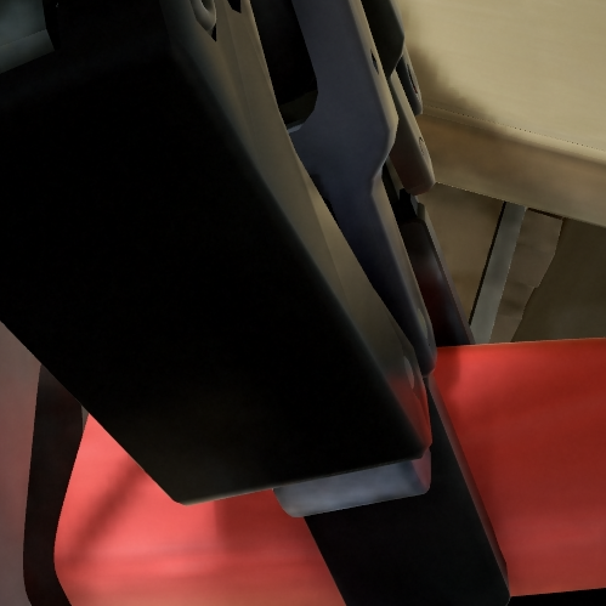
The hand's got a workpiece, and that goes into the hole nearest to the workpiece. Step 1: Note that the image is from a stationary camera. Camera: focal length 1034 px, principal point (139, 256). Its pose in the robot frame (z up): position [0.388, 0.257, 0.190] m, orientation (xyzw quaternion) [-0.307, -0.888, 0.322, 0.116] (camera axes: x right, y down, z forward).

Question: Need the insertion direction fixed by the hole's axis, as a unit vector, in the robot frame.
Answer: [0.74, -0.60, -0.30]

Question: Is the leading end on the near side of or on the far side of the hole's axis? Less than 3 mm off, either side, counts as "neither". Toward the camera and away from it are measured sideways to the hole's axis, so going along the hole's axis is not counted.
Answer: Far side

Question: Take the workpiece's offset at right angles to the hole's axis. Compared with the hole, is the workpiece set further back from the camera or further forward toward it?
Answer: Further back

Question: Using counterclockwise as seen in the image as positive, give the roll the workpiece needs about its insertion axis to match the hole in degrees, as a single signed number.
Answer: 14

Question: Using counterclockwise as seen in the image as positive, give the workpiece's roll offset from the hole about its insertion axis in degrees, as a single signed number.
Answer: -14

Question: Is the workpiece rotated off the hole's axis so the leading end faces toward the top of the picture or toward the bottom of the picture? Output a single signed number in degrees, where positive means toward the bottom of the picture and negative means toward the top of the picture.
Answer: -3

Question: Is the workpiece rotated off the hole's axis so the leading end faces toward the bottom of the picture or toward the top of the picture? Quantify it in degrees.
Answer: Up, 3°

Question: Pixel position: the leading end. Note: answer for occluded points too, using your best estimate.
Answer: (94, 489)

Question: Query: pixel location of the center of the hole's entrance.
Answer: (56, 483)

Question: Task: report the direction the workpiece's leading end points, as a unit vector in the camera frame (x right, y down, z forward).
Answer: [-0.95, 0.13, 0.29]

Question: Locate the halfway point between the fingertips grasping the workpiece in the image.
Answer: (433, 495)

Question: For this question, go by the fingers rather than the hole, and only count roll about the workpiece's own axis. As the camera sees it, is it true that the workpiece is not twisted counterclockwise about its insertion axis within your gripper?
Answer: No

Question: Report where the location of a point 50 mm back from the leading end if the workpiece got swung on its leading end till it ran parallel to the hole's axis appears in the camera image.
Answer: (391, 449)

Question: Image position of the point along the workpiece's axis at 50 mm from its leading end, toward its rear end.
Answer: (393, 467)

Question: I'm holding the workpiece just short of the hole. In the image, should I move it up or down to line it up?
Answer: up

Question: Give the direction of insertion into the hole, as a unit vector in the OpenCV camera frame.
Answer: [-0.96, 0.18, 0.23]

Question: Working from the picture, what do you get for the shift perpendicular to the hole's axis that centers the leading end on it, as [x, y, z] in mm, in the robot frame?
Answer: [1.2, -0.6, 4.2]

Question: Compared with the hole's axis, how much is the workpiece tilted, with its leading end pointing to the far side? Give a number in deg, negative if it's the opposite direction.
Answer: 3

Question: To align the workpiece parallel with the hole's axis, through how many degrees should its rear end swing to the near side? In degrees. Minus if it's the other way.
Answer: -3
